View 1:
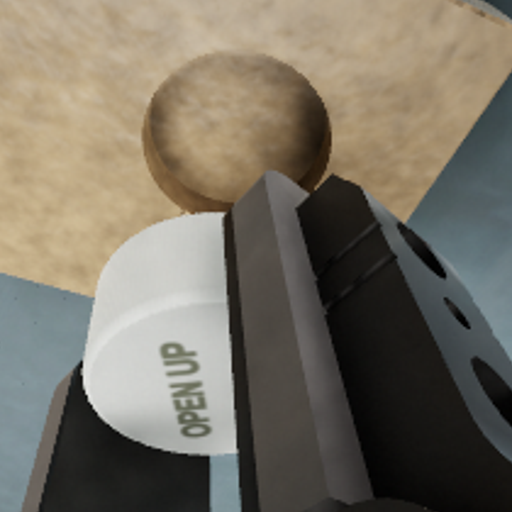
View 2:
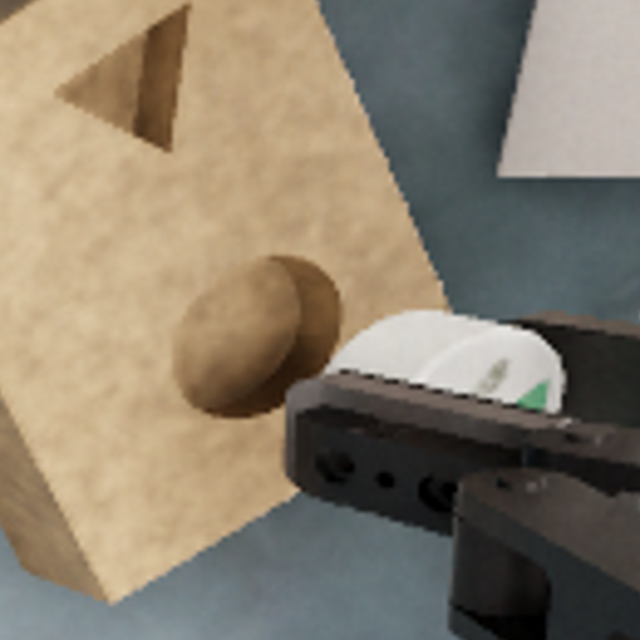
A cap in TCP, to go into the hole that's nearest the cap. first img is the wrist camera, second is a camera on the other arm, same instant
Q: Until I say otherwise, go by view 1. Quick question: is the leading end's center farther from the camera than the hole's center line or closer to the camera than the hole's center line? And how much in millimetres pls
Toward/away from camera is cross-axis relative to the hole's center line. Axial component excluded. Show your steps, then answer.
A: View 1: leading end at (213, 305), hole at (236, 148)
View 2: leading end at (390, 394), hole at (256, 338)
Let g be the gap along the axis, d the offset away from view 1's camera, and s the offset to the right in view 1
s ≈ -2.0 mm
In view 1 it looks 21.1 mm out along the axis: 0.44 g + 0.9 d + 0.02 s = 21.1
In view 2 it looks 19.7 mm out along the axis: 0.72 g - 0.32 d + 0.61 s = 19.7
Solving: g = 32.4 mm, d = 7.6 mm
Final answer: Farther, 7.6 mm
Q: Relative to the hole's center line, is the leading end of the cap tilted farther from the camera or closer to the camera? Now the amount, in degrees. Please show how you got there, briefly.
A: If it were straight, the cap would be seen about 44° from end-on
It's seen about 45° from end-on
Its tail end leans 45 - 44 = 1° farther from the camera, so its leading end points closer to the camera
Final answer: Closer, 1°
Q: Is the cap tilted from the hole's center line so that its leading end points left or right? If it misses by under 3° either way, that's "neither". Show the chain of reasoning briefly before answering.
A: Leading end at (213, 305)
10 mm back along its center line: (214, 363)
If it were straight, that would be at (208, 362)
The difference has a component of 6.7 px right
At about 8.22 px/mm, that's 6.7 / 8.22 = 0.8 mm
Its tail end leans asin(0.8 / 10) = 5° that way, so its leading end points left
Final answer: Left
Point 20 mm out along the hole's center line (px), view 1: (233, 210)
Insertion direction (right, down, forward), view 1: [0.01, -0.63, 0.77]
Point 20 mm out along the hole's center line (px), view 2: (361, 355)
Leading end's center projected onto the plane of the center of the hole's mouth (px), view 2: (220, 362)
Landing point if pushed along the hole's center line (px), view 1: (223, 185)
